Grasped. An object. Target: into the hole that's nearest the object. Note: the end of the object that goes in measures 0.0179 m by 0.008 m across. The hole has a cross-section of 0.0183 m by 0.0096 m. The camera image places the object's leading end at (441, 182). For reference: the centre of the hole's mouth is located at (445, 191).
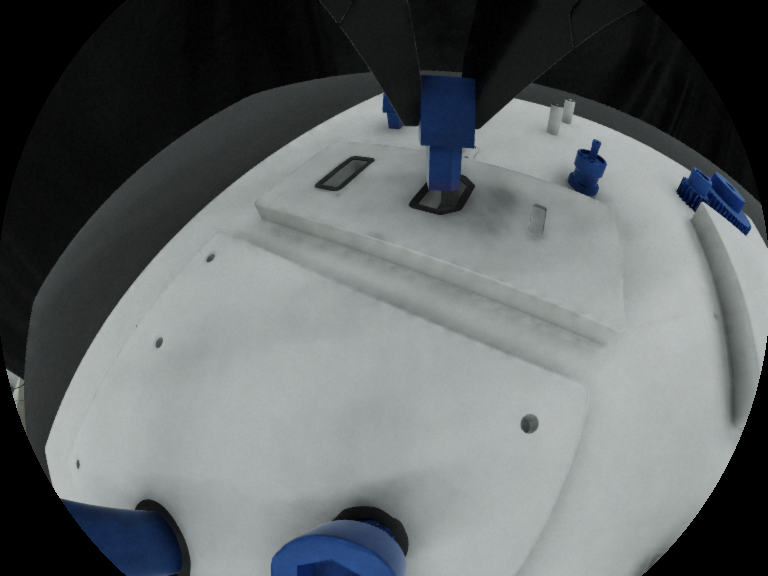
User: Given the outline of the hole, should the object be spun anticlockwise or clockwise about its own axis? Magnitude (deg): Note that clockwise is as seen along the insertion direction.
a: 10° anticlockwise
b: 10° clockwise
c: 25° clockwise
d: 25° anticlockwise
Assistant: c

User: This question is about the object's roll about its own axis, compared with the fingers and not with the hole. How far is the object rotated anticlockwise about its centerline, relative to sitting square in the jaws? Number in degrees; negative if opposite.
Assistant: -2

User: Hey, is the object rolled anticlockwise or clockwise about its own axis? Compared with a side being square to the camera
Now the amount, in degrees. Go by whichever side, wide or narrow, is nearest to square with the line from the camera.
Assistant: Anticlockwise, 6°

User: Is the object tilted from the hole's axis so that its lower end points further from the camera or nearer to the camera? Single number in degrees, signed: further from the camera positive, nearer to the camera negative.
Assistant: -19

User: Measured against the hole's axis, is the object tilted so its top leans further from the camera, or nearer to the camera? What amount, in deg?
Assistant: Further, 19°

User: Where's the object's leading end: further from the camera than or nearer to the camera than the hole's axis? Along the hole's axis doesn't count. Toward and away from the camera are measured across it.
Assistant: Nearer

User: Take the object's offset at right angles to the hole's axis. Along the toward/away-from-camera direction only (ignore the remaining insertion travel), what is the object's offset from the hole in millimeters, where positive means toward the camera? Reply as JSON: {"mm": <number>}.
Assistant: {"mm": 4.1}

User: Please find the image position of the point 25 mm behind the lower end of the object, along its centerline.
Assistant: (443, 90)

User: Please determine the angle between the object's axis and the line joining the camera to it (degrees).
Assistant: 77°

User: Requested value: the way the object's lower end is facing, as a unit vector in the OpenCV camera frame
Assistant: [0.04, 0.81, 0.59]

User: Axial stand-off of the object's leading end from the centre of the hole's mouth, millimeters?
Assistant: 5.3 mm

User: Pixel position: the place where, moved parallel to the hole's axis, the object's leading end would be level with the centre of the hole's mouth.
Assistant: (441, 198)

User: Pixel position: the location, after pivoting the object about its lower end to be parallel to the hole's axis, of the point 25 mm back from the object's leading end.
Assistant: (440, 92)

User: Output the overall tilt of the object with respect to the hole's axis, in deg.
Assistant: 19°
